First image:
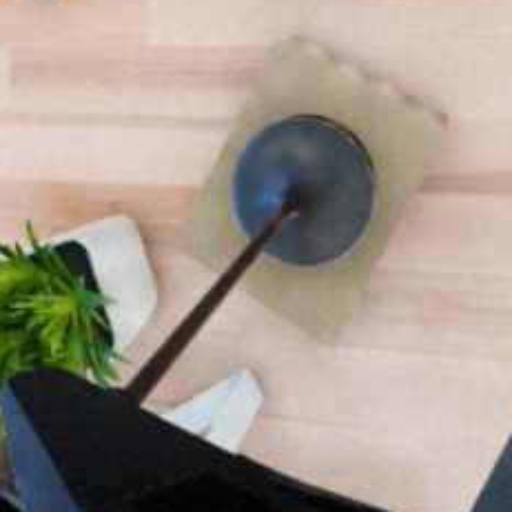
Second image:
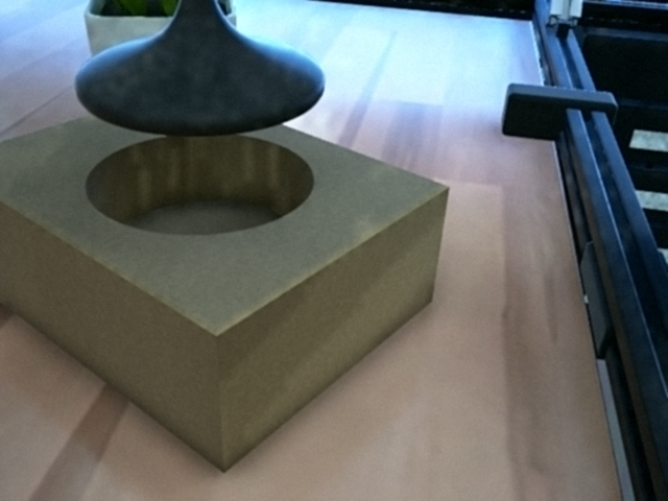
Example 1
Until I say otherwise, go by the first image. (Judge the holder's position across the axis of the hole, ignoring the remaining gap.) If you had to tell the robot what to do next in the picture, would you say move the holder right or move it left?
I'd say move it left.
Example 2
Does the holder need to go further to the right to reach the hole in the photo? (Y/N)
N
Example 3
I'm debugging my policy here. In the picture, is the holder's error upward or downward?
Upward
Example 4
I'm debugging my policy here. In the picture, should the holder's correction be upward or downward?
Downward
